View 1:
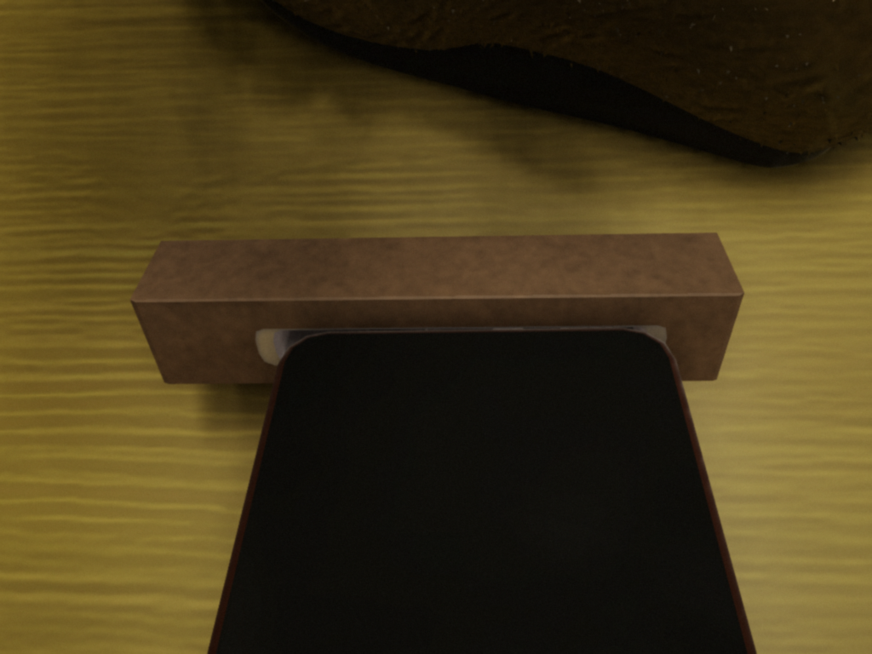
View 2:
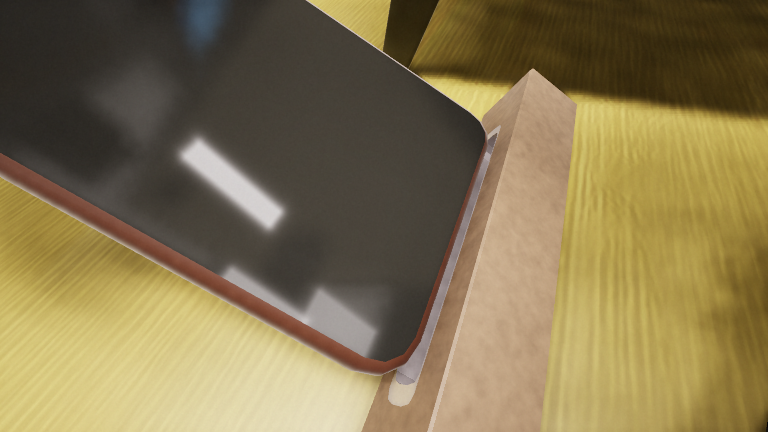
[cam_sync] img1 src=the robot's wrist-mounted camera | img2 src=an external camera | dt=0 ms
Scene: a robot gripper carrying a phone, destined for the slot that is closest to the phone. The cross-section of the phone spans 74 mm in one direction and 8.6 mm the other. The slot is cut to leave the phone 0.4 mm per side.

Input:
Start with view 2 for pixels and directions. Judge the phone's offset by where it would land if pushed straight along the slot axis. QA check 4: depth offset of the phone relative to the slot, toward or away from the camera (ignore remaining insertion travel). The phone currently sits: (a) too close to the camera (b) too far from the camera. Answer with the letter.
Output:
a
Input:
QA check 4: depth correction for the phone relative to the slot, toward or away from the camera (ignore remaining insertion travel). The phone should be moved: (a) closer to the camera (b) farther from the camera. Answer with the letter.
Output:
b
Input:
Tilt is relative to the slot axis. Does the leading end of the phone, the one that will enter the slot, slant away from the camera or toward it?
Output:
toward
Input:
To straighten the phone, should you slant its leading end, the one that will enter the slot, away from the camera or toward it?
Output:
away
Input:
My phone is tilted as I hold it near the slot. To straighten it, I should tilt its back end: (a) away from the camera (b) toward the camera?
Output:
b
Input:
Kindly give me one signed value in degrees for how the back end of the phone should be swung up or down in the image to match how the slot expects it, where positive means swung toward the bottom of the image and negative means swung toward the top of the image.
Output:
-2°
